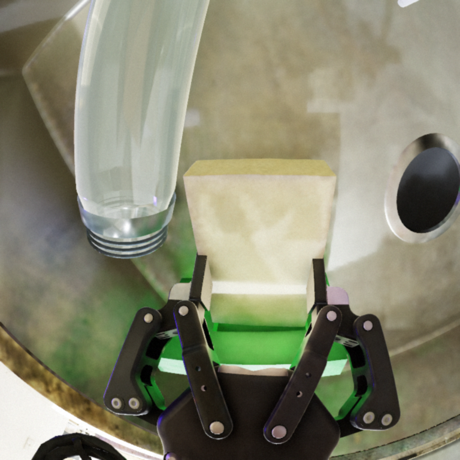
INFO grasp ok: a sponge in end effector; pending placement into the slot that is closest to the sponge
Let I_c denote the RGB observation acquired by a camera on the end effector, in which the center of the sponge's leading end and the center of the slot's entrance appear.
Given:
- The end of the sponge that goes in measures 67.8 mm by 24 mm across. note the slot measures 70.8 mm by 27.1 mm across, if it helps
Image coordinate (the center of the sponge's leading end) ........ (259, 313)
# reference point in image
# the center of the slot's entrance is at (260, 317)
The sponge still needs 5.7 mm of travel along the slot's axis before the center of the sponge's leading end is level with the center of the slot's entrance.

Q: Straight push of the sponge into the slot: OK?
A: Not yet. Swing the sponge's rear end 4 degrees left and 4 degrees farther from the camera, pivoting on its leading end. Then push it straight in.
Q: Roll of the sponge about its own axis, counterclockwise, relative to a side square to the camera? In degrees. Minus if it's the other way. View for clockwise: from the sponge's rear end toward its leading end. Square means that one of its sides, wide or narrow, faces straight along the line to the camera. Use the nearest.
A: -1
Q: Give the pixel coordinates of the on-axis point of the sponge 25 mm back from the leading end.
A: (259, 291)
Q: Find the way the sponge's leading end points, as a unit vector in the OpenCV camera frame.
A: [0.07, 0.83, 0.55]
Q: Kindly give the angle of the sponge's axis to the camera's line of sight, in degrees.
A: 37
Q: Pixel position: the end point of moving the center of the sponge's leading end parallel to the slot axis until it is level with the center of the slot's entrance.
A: (259, 318)
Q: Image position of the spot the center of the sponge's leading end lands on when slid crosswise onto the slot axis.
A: (260, 313)
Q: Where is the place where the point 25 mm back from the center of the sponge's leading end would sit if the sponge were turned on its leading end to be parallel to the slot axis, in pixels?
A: (257, 289)
